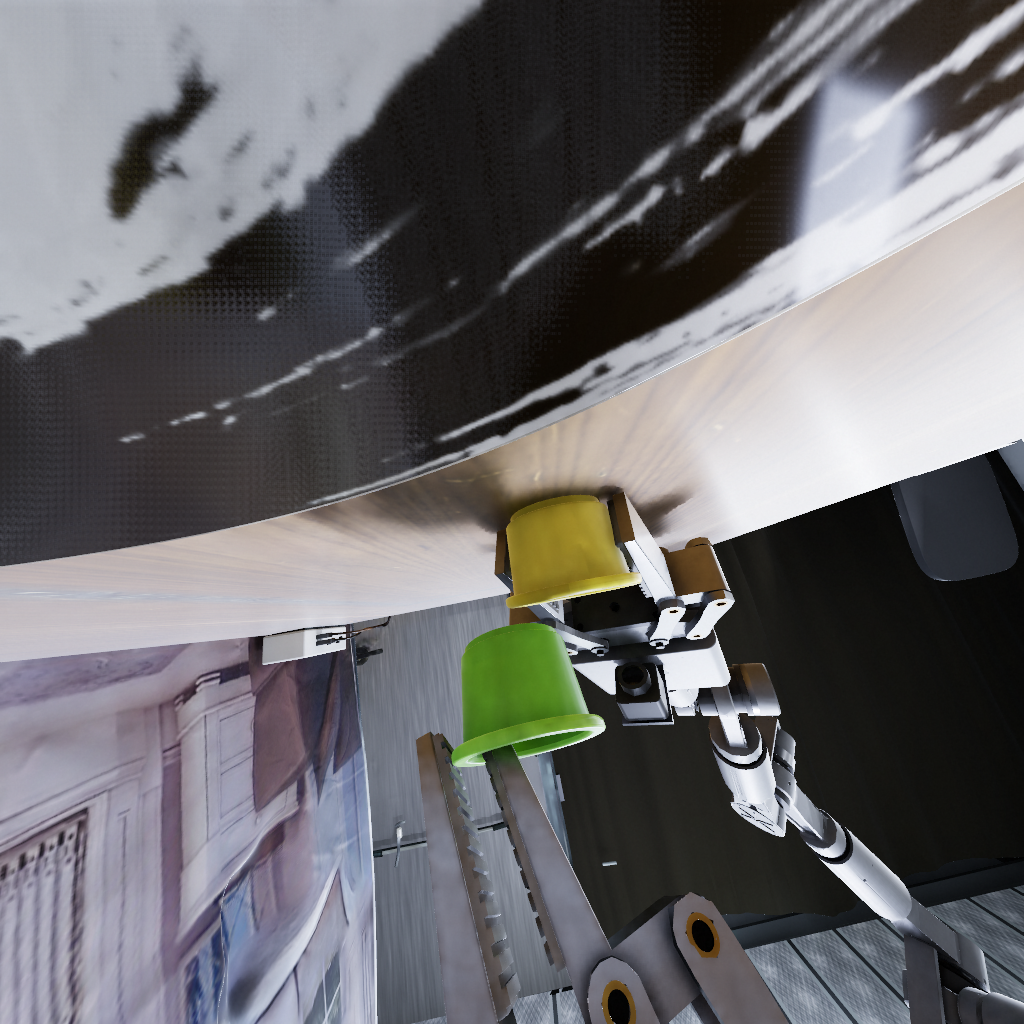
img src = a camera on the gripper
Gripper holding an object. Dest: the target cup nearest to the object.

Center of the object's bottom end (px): (511, 643)
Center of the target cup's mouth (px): (573, 596)
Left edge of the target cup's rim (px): (518, 606)
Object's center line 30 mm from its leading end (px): (527, 733)
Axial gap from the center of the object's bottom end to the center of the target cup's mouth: 13.1 mm
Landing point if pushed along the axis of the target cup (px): (505, 609)
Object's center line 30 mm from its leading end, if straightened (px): (526, 730)

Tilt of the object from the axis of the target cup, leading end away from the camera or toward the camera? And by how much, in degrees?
Away, 24°

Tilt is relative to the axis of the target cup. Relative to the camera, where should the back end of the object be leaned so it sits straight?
Away from the camera

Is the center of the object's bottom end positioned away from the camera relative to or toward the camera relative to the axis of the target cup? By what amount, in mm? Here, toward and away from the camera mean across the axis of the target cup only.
Unclear from this view: somewhere between 8.0 mm toward and 10.0 mm away. A closer look or another angle would help.

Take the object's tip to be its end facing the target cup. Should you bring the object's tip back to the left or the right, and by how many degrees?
The right, 3°
